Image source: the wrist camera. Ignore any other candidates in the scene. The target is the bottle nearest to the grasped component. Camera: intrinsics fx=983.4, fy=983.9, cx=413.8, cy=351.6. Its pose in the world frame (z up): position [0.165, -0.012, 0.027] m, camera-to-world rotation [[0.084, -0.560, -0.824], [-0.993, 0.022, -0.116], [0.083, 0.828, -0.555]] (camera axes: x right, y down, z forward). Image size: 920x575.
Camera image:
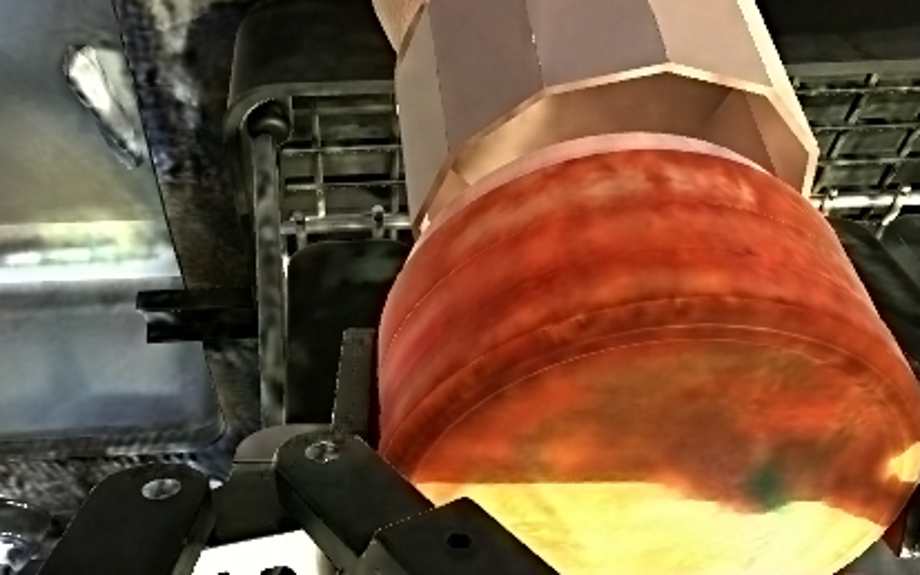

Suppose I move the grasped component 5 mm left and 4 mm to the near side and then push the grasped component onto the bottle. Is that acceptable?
No. That move goes the wrong way. Swing the grasped component's tail end 11° to the far side, pivoting on its leading end. Move the grasped component 5 mm right and 4 mm to the near side. Then slide it straight on.

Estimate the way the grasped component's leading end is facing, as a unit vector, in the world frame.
[-0.17, -0.07, -0.98]

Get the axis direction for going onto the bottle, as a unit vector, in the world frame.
[0.00, 0.00, -1.00]

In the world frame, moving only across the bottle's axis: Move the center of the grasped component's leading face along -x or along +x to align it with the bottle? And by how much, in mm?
6 mm +x

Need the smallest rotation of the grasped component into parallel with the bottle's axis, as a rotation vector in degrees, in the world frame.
[4, -10, 0]

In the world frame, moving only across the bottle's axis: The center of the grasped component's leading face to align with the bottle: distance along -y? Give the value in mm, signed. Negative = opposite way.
3
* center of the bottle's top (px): (611, 224)
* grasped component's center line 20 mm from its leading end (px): (622, 405)
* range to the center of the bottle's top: 16.3 cm
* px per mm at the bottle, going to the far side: 3.9
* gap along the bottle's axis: 13 mm
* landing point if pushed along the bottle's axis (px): (586, 247)
